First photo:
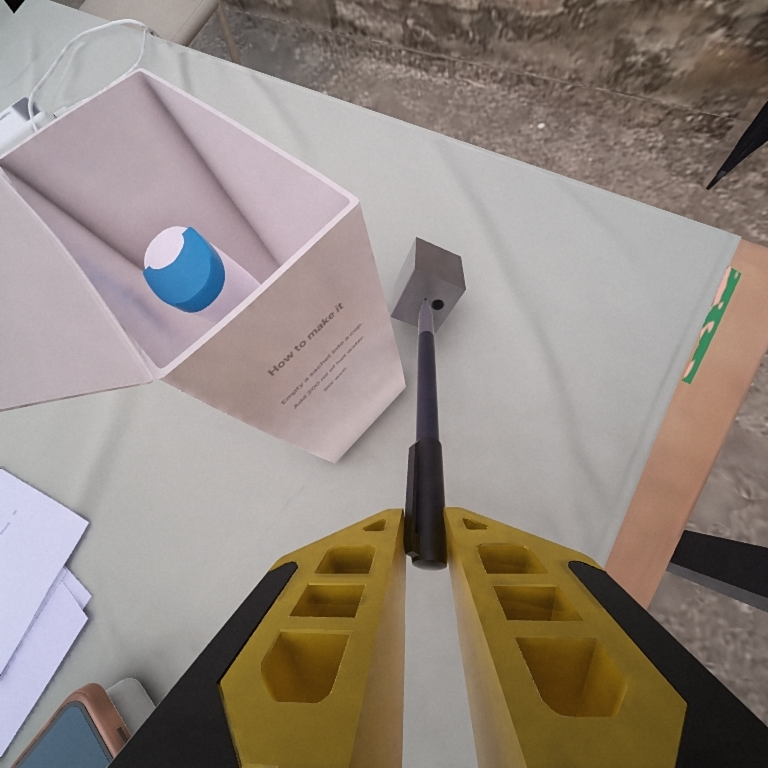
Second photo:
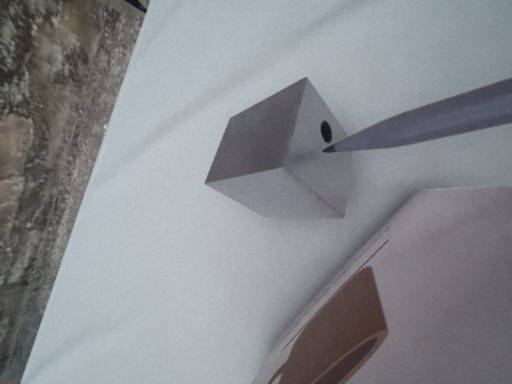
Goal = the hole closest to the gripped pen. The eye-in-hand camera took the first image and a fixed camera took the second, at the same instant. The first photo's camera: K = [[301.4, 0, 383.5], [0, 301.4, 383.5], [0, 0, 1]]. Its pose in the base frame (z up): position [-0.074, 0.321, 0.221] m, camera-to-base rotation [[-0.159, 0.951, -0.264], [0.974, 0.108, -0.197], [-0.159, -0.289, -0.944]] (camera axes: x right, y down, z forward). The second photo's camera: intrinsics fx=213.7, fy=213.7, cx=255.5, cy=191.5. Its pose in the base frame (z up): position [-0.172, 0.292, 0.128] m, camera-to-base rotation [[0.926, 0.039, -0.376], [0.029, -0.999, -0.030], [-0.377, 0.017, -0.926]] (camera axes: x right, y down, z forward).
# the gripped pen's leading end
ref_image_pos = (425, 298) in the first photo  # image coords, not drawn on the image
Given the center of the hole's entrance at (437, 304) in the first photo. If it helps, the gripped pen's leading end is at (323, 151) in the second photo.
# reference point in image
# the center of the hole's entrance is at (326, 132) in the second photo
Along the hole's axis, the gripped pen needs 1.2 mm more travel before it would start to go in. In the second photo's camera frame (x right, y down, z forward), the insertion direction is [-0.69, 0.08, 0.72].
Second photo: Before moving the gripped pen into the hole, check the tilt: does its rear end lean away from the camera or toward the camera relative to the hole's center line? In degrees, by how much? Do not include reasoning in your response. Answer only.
toward, 5 degrees

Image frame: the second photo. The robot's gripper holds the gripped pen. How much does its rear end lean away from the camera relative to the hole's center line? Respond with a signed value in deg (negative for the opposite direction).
-5

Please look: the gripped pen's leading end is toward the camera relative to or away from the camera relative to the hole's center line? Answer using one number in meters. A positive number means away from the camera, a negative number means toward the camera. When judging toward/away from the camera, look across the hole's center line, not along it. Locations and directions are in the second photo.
-0.0078

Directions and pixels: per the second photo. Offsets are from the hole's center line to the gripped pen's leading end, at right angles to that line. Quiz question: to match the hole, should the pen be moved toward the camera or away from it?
Away from it
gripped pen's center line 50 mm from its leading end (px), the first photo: (425, 347)
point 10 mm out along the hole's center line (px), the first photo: (438, 314)
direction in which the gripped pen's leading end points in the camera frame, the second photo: [-0.62, 0.08, 0.78]
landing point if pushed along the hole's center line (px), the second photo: (319, 152)
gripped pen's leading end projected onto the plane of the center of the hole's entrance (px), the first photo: (425, 297)
